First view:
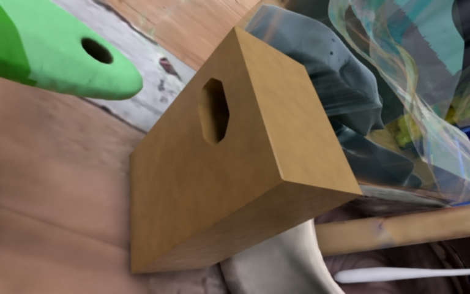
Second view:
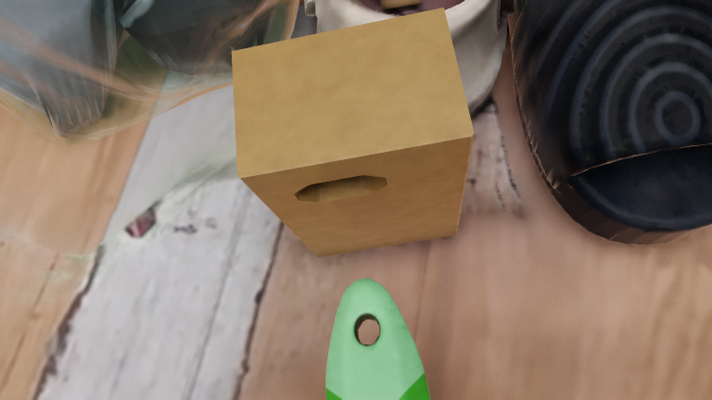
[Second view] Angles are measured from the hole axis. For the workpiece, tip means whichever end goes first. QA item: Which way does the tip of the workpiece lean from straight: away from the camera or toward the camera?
The tip leans 9° away from the camera.
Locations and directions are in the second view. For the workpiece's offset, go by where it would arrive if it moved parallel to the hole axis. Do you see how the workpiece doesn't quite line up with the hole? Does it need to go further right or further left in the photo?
It needs to go further left.
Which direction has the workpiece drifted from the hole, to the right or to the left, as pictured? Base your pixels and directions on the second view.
It has drifted to the right.
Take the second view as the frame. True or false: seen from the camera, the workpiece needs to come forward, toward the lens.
False
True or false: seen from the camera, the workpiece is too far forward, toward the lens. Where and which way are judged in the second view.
True
